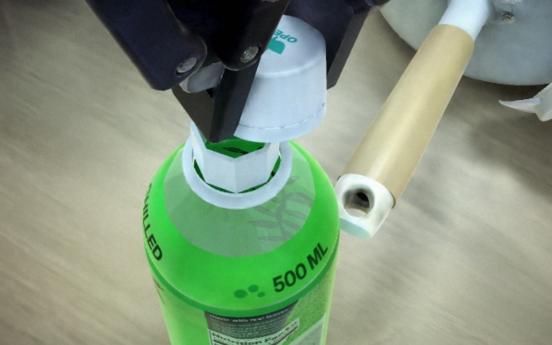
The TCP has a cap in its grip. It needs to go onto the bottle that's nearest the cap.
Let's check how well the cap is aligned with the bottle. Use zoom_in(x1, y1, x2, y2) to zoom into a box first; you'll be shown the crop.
zoom_in(120, 0, 410, 290)
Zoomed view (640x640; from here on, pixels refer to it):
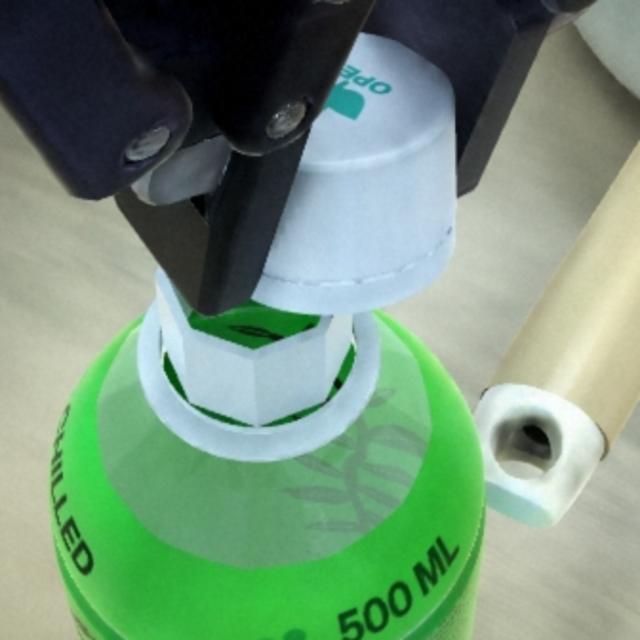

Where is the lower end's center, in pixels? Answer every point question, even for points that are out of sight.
(331, 241)

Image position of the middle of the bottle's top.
(254, 274)

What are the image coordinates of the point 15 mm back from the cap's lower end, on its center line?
(327, 136)

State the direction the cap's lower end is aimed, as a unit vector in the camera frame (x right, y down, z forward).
[0.03, 0.77, 0.64]

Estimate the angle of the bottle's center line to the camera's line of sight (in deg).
33 degrees

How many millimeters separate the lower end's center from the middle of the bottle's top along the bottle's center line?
9.7 mm

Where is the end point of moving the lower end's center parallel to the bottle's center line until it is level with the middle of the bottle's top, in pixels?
(330, 283)

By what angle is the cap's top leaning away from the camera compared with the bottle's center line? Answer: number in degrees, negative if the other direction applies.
21

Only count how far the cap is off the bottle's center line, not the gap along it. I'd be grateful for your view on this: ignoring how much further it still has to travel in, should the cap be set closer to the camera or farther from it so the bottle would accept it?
farther

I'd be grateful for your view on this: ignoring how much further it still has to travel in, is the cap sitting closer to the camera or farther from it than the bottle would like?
closer
